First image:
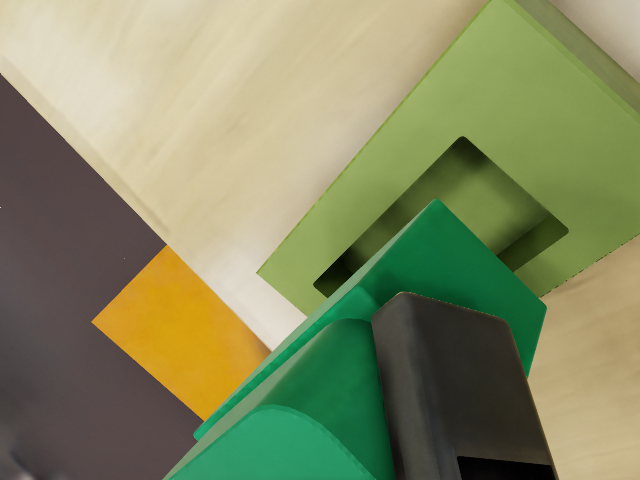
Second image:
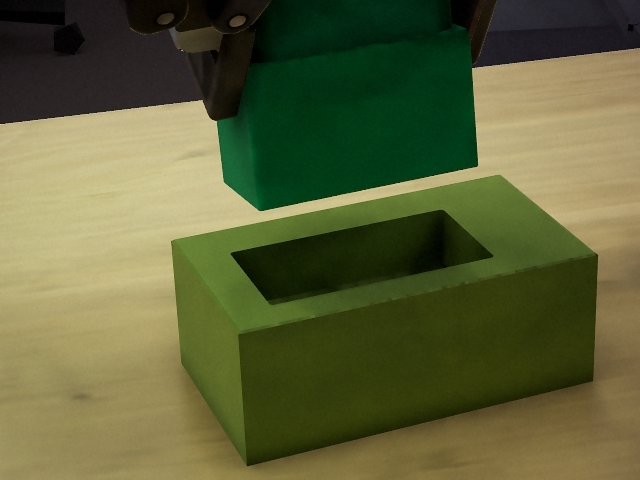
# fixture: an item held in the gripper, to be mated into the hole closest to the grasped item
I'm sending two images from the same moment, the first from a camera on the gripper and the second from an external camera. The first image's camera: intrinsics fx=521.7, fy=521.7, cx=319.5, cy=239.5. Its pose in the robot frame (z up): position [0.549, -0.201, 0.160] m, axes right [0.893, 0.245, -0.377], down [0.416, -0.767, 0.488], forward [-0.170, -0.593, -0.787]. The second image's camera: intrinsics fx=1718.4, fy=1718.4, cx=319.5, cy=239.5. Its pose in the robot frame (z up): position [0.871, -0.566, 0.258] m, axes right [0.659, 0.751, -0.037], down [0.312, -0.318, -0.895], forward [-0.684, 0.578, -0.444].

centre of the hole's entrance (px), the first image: (423, 261)
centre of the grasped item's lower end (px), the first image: (394, 327)
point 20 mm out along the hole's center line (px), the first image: (405, 305)
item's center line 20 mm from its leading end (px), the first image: (358, 378)
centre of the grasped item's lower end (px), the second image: (350, 174)
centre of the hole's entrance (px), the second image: (361, 254)
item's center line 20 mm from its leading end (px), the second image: (343, 103)
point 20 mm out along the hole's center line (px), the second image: (359, 189)
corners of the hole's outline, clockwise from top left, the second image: (229, 252), (442, 209), (494, 256), (270, 305)
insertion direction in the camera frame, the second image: [0.04, 0.90, 0.44]
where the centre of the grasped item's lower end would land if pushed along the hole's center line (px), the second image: (352, 258)
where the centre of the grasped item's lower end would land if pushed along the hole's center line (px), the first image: (418, 269)
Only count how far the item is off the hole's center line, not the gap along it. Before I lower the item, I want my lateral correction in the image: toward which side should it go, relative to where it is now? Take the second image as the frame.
The right.
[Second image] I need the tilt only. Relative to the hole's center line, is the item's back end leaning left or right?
left
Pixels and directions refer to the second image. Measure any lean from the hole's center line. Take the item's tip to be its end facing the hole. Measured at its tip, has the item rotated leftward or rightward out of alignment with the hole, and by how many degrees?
Rightward, 3.3°
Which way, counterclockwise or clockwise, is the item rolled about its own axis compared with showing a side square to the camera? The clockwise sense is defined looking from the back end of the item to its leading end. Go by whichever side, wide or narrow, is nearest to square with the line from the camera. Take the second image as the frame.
counterclockwise
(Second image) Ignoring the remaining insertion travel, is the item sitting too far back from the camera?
No.
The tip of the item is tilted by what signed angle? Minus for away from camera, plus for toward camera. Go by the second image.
+7.1°
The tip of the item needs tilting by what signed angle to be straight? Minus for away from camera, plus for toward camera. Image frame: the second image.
-7.1°
